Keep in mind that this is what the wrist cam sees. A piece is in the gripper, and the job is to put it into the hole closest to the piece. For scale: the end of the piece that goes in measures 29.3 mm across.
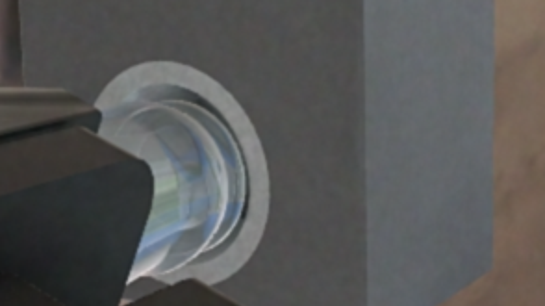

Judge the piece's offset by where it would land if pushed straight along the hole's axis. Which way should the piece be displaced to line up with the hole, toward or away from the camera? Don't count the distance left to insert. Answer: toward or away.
away
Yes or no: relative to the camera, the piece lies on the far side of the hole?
No
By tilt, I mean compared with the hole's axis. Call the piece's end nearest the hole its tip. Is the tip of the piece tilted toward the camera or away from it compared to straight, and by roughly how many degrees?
Away from the camera, 5.2°
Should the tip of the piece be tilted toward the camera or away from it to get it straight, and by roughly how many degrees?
Toward the camera, 5.2°
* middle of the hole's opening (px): (172,175)
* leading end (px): (184,175)
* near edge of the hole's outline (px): (242,148)
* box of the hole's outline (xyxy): [99, 84, 249, 265]
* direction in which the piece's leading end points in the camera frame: [0.52, -0.11, 0.85]
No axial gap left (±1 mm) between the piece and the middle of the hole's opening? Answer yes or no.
no
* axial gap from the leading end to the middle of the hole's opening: 13.7 mm
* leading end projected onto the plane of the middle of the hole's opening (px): (228,159)
